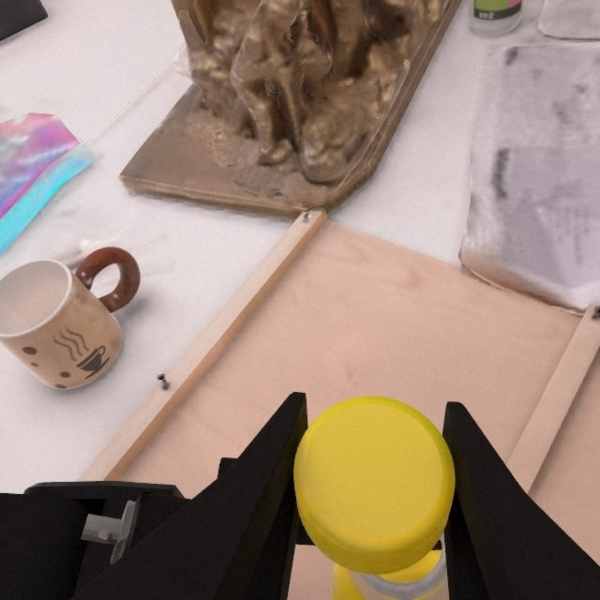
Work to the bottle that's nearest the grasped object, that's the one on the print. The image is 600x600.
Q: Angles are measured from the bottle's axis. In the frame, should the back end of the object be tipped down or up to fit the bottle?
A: up
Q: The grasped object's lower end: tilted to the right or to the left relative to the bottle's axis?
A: Left
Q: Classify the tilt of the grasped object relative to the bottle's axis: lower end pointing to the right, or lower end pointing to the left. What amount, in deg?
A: 7 deg left
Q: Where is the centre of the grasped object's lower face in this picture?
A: (371, 493)
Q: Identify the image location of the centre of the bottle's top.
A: (398, 536)
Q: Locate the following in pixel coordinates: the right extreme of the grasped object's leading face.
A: (447, 491)
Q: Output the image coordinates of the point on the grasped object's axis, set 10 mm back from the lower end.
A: (372, 479)
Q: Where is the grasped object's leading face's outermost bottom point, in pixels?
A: (377, 575)
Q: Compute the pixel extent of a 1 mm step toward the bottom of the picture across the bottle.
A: 4.1
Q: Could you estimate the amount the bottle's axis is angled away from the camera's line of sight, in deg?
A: 14
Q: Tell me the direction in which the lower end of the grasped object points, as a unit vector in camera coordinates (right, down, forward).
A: [0.09, 0.56, 0.83]
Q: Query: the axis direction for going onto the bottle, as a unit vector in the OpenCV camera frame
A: [0.20, 0.57, 0.79]
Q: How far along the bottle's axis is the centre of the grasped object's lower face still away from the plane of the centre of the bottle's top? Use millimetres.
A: Hard to tell when looking along the axis: roughly 22 to 39 mm. A side view would settle it.
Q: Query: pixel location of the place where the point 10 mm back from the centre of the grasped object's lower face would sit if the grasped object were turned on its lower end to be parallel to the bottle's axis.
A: (366, 478)
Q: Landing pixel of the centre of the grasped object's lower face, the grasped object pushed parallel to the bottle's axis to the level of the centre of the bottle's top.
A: (386, 535)
